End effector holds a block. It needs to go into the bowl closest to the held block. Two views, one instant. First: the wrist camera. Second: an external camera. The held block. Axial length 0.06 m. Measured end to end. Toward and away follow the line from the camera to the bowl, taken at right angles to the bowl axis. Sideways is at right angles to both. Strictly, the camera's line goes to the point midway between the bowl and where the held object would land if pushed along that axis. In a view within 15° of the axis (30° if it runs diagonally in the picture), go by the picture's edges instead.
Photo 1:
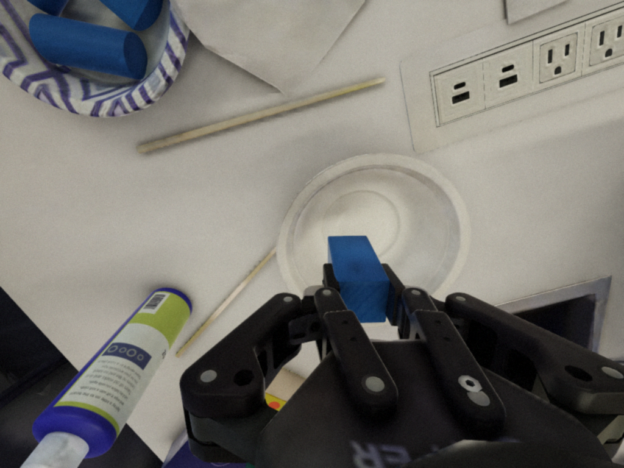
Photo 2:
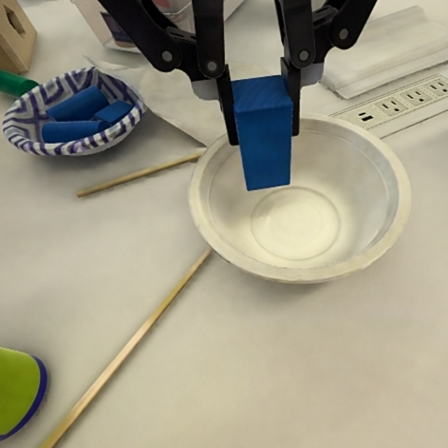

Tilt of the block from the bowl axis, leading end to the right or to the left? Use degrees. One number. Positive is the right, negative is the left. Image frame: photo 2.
0
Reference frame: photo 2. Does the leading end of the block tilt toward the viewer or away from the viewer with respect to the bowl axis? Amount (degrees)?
0°
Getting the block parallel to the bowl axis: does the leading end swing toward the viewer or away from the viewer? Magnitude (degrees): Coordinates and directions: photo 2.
0°
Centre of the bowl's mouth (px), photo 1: (372, 252)
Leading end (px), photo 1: (346, 252)
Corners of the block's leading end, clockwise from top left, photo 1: (327, 235), (367, 235), (364, 268), (327, 269)
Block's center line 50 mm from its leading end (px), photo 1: (358, 291)
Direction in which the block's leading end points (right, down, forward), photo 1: [-0.02, -0.40, 0.92]
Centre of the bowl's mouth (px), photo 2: (297, 179)
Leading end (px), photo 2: (265, 172)
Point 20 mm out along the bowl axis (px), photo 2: (298, 158)
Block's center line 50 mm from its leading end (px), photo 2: (260, 109)
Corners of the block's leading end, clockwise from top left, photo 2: (241, 161), (281, 155), (290, 185), (246, 192)
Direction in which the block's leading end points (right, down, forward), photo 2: [0.03, 0.56, 0.83]
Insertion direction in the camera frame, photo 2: [0.04, 0.56, 0.83]
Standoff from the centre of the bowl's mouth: 7 mm
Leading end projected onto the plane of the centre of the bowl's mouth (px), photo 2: (265, 179)
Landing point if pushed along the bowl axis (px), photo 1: (345, 248)
